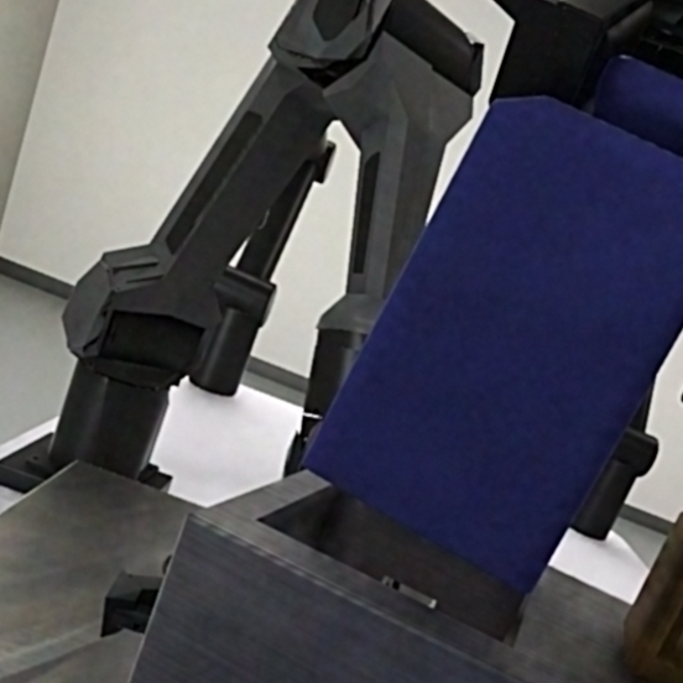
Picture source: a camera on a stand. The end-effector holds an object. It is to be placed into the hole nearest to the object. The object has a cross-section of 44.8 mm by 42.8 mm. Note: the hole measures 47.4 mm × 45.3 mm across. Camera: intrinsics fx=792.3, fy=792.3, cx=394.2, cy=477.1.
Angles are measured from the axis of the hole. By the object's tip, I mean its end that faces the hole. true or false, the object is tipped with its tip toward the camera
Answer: true
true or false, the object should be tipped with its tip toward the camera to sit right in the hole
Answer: false
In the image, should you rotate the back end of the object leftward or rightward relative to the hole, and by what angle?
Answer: Leftward, 5.5°
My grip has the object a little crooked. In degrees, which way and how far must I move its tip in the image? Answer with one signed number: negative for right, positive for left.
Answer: -5.5°
